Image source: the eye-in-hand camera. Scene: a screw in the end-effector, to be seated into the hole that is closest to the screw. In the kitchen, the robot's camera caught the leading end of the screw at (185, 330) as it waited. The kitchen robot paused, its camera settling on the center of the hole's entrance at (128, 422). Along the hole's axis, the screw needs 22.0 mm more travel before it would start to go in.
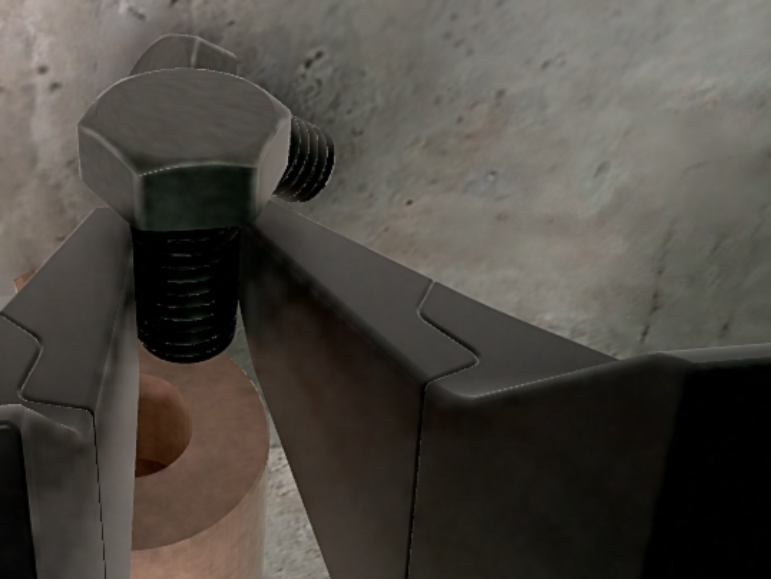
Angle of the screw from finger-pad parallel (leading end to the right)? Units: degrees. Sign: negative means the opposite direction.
0
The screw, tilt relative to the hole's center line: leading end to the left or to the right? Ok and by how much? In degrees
1° left
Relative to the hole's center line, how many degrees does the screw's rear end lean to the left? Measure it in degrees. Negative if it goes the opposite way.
-1
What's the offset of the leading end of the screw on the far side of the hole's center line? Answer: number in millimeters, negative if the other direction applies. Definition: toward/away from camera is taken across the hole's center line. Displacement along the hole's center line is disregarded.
-4.1
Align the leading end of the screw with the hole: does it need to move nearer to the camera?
No
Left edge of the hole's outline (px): (63, 424)
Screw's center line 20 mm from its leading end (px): (186, 208)
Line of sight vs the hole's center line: 41°
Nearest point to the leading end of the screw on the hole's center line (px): (121, 311)
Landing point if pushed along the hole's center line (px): (187, 442)
